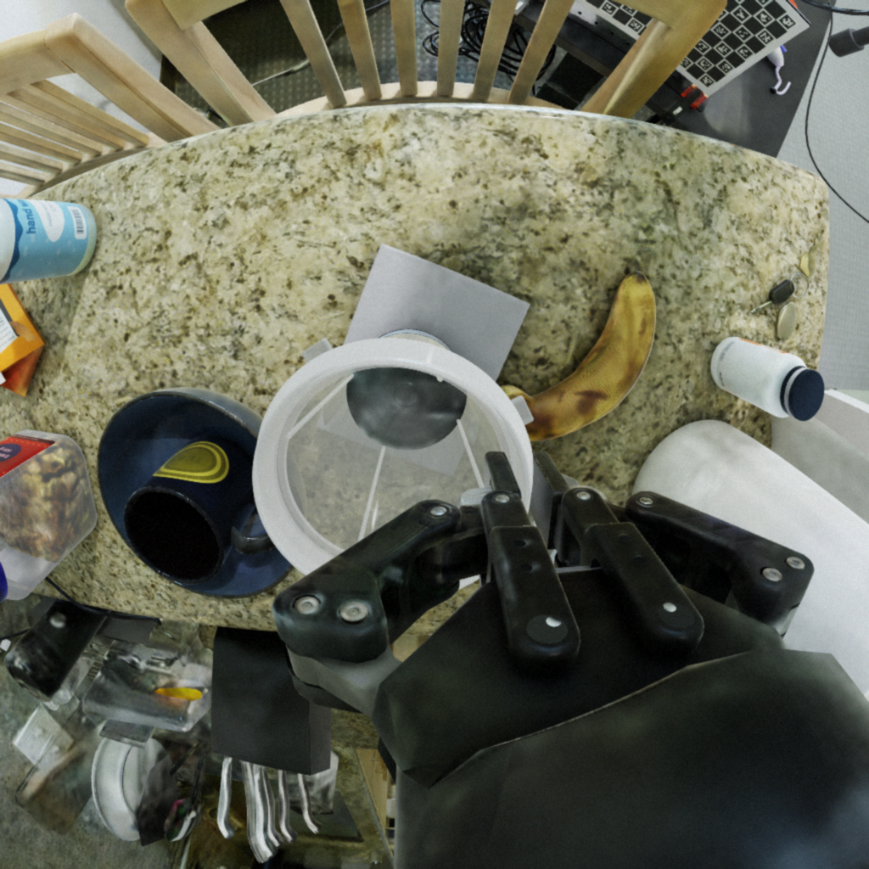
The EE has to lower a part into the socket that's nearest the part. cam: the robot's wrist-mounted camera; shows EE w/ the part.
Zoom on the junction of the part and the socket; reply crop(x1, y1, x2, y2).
crop(220, 220, 570, 570)
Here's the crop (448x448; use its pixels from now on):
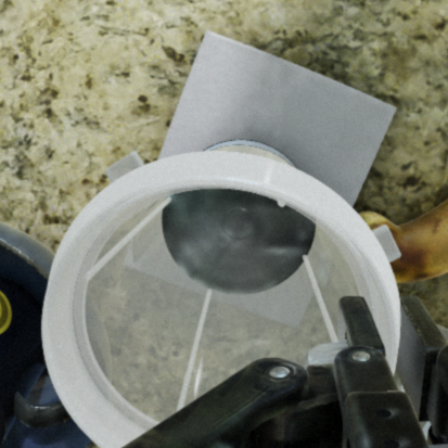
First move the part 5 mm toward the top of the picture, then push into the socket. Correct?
No. That move goes the wrong way. Shift the part 5 mm toward the bottom of the picture. Then push it straight in.
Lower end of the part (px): x=241, y=206
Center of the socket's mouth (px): x=240, y=207
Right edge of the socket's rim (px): x=309, y=207
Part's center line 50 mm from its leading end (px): x=236, y=234
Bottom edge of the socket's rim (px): x=242, y=272
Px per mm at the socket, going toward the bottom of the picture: 1.7
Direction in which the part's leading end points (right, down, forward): [-0.01, -0.37, 0.93]
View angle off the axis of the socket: 14°
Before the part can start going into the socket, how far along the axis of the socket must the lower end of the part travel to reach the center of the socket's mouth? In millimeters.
Unclear when looking along the axis: probably 0 to 20 mm. A side view would help.
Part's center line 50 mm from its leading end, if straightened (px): x=237, y=233
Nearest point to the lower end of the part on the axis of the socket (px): x=239, y=214
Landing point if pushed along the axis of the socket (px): x=242, y=199
